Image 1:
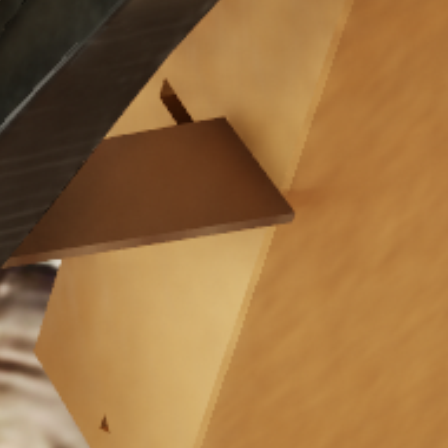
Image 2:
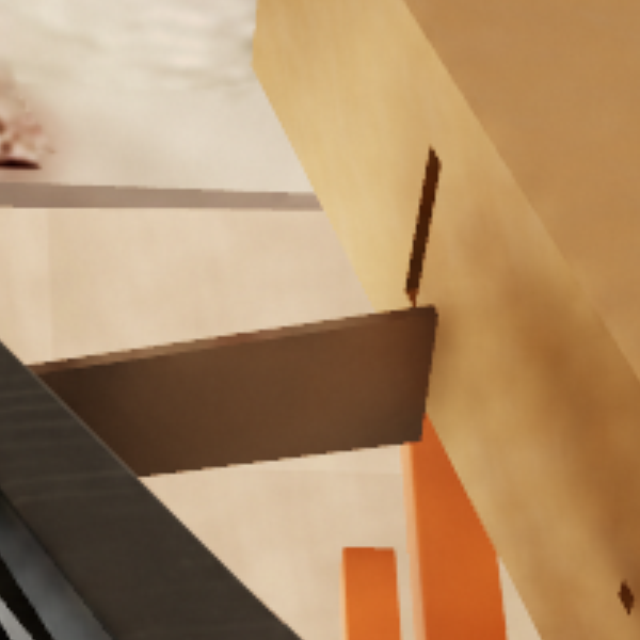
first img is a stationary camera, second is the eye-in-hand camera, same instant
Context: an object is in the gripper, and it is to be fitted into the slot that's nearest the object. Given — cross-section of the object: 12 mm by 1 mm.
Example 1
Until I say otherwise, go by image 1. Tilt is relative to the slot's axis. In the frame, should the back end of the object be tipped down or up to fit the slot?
up
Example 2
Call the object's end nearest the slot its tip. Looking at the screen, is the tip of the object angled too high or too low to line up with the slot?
Too high
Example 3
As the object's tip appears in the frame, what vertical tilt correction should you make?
Tip tilted down
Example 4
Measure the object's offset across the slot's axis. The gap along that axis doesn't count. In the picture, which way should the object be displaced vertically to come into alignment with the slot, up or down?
Up
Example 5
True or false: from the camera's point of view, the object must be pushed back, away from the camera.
True
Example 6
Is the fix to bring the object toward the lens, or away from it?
Away from the lens, 9.8 mm.
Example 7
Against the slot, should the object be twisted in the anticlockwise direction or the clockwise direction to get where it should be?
clockwise
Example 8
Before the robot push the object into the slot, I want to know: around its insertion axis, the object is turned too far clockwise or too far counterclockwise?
Too far counterclockwise
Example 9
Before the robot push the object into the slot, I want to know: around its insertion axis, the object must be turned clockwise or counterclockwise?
Clockwise
